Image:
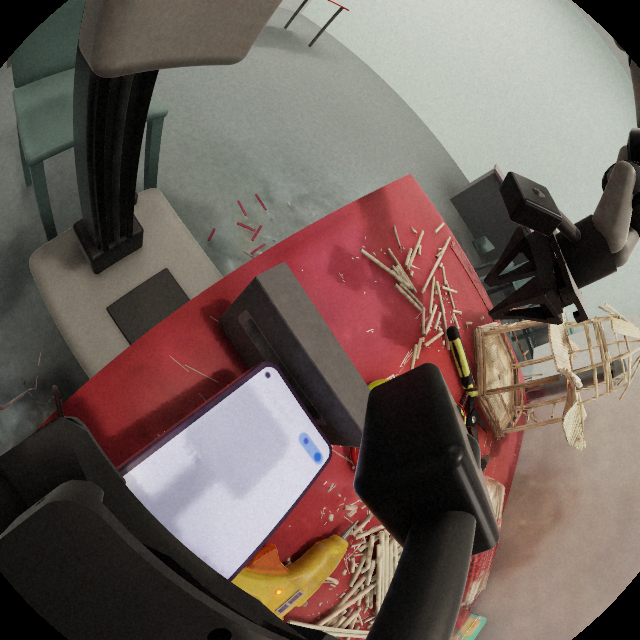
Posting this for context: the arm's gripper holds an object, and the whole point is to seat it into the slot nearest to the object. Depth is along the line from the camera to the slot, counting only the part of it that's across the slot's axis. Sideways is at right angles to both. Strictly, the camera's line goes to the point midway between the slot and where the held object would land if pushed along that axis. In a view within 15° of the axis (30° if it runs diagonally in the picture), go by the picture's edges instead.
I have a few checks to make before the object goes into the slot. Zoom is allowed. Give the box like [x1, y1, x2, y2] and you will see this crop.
[130, 270, 430, 570]
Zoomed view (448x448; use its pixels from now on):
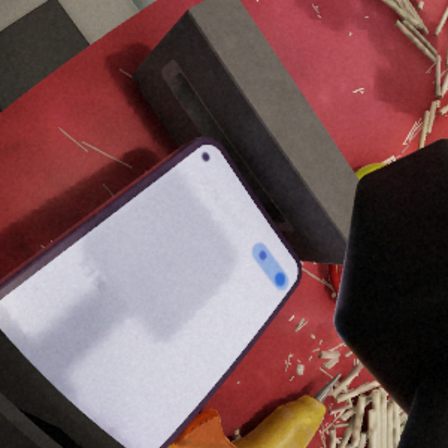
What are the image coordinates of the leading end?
(253, 206)
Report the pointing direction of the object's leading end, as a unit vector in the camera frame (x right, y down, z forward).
[0.51, -0.38, 0.77]
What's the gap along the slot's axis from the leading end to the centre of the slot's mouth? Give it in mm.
7 mm
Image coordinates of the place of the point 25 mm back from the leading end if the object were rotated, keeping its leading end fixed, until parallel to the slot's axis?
(211, 245)
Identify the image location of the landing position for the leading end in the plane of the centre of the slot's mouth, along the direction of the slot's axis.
(264, 195)
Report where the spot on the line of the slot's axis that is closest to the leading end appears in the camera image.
(213, 163)
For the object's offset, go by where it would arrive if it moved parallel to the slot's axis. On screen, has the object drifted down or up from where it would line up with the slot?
Down
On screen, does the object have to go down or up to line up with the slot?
Up
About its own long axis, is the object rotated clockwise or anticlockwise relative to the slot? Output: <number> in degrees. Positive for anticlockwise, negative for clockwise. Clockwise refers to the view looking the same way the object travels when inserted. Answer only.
-1
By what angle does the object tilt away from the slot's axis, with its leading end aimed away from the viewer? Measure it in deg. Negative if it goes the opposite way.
12
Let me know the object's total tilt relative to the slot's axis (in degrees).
12
